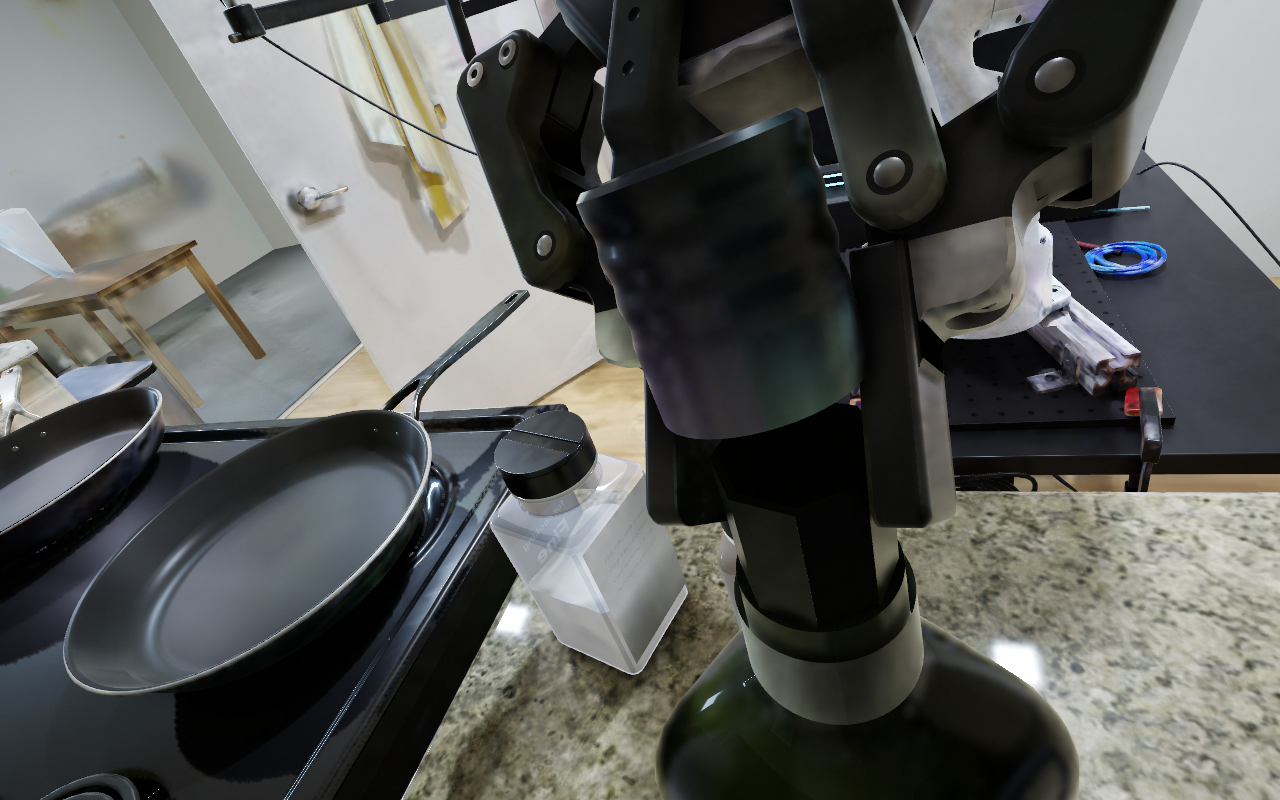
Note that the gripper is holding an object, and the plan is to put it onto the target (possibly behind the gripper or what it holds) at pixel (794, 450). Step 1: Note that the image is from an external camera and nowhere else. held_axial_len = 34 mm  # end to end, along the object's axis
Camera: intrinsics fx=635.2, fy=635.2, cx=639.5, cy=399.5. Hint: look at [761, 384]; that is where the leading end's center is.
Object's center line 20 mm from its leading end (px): [719, 254]
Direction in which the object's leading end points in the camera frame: [0.35, 0.87, 0.33]
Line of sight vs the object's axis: 68°
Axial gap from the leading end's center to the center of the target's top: 9.2 mm
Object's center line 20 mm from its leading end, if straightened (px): [735, 260]
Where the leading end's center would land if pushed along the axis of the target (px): [772, 432]

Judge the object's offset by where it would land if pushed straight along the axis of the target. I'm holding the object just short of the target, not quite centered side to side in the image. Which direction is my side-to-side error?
Leftward.

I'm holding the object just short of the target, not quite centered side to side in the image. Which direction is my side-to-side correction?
Rightward.

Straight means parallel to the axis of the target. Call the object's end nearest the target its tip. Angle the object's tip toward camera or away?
away

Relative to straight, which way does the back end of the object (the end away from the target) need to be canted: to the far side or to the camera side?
Camera side

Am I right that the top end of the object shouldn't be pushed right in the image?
No

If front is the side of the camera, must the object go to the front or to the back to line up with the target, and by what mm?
To the front, 5.2 mm.

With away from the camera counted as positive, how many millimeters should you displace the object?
-5.2 mm
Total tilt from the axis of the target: 14°
